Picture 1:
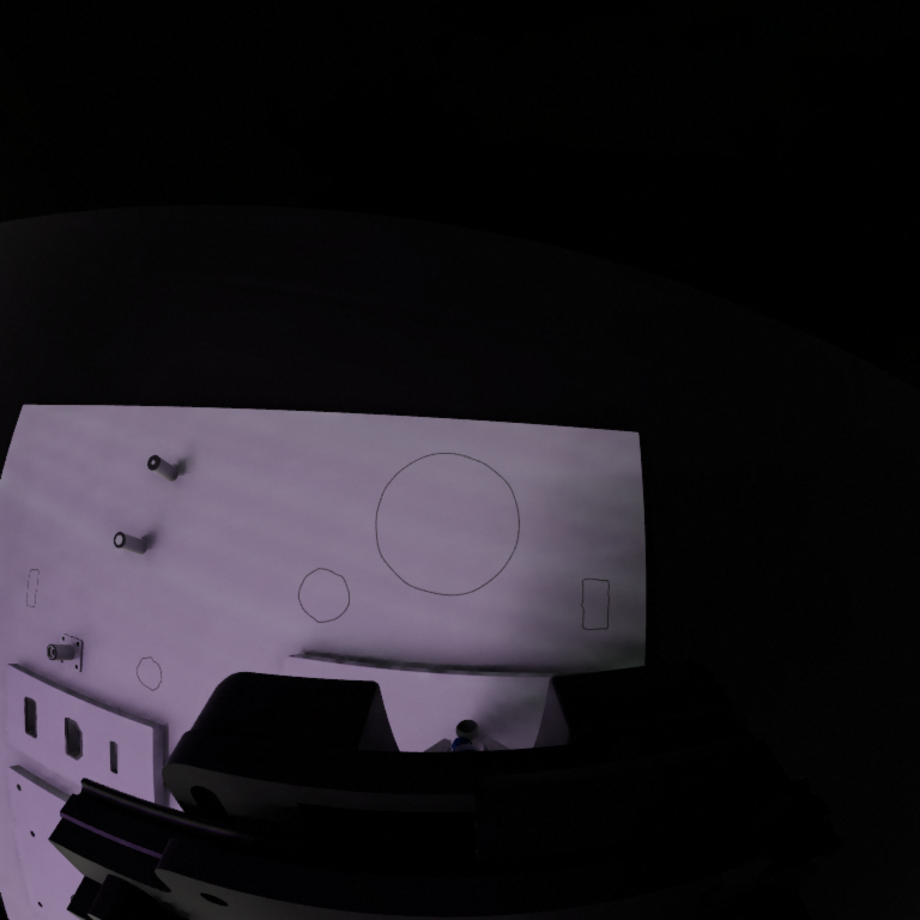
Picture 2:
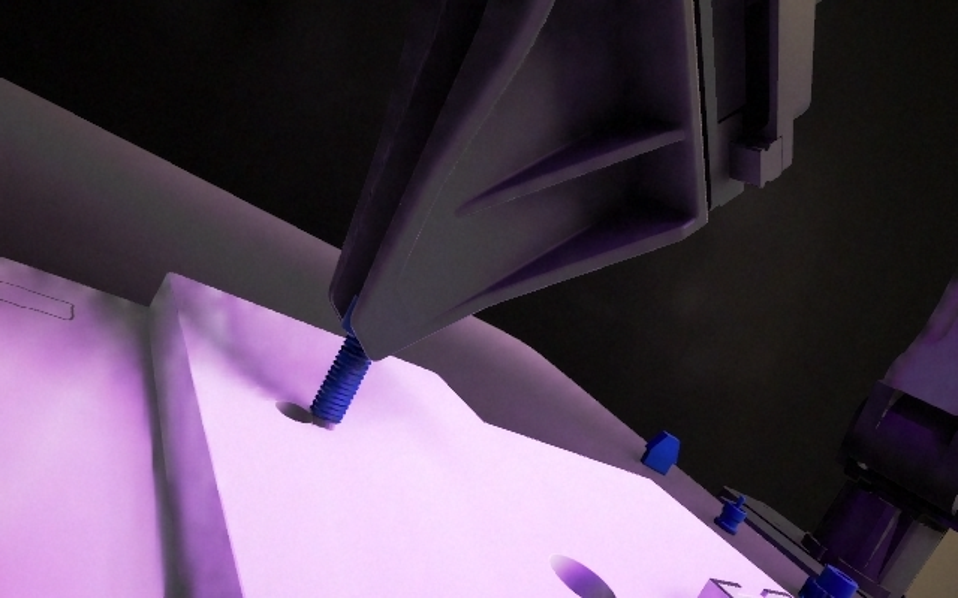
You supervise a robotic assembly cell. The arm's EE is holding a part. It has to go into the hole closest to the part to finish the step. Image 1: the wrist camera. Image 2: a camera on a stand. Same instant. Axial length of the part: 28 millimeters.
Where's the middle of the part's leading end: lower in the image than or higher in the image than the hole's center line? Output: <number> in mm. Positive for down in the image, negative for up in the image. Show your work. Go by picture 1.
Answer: Leading end at (461, 745), hole at (467, 730)
Gap along the axis ≈ 1.9 mm
Pushed straight in, it lands at (461, 744)
Its miss has a component of 14.1 px down in the image
Scale that way ≈ 2.37 px/mm
Offset = 14.1 / 2.37 = 5.9 mm
Answer: 5.9
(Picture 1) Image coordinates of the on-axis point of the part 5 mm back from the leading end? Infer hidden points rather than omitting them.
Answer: (462, 749)
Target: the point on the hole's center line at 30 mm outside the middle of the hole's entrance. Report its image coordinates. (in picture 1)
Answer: (471, 750)
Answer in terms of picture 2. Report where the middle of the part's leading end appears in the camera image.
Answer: (324, 415)
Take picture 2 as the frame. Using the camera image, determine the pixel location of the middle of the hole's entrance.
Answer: (294, 411)
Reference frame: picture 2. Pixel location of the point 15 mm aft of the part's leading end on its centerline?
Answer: (355, 356)
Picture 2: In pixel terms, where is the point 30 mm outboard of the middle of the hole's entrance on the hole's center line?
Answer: (359, 294)
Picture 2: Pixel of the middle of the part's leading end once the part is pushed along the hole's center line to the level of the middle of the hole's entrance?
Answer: (320, 422)
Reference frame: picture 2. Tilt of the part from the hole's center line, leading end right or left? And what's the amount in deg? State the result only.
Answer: right, 2°
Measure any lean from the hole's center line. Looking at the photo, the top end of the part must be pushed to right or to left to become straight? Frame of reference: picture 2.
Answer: right
